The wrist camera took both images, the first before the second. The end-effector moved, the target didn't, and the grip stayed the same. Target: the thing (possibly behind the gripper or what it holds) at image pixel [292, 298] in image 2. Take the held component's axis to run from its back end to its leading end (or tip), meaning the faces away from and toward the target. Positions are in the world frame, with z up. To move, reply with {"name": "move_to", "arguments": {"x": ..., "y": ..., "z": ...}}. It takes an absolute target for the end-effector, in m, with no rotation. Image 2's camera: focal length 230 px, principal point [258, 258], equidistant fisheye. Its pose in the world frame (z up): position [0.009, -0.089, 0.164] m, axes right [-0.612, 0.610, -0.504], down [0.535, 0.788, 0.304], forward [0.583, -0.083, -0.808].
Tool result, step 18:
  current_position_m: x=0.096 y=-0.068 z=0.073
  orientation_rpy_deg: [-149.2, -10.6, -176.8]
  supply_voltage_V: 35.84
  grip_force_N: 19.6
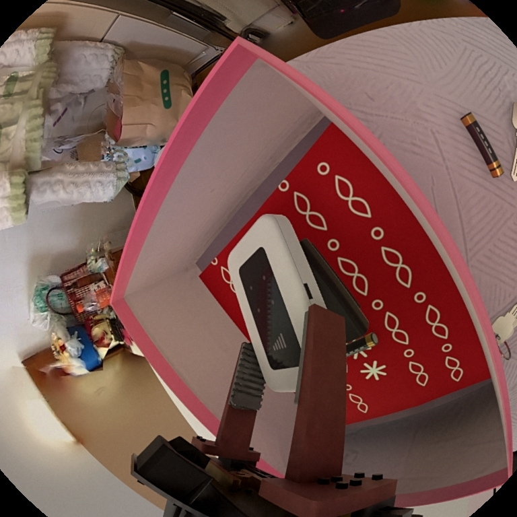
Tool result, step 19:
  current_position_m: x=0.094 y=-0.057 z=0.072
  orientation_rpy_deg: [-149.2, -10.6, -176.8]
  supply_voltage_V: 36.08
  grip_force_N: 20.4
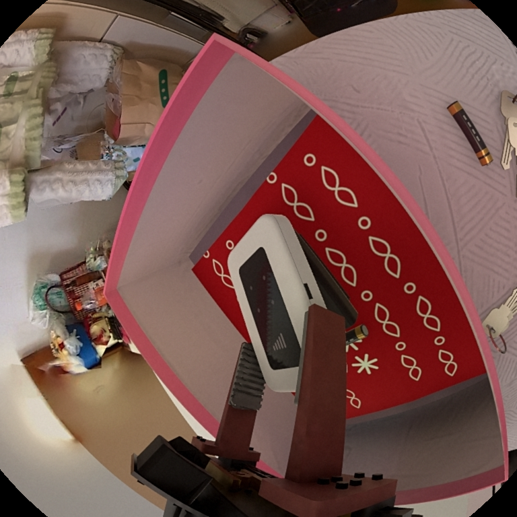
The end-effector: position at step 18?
x=0.096 y=-0.068 z=0.073
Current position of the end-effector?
x=0.094 y=-0.057 z=0.072
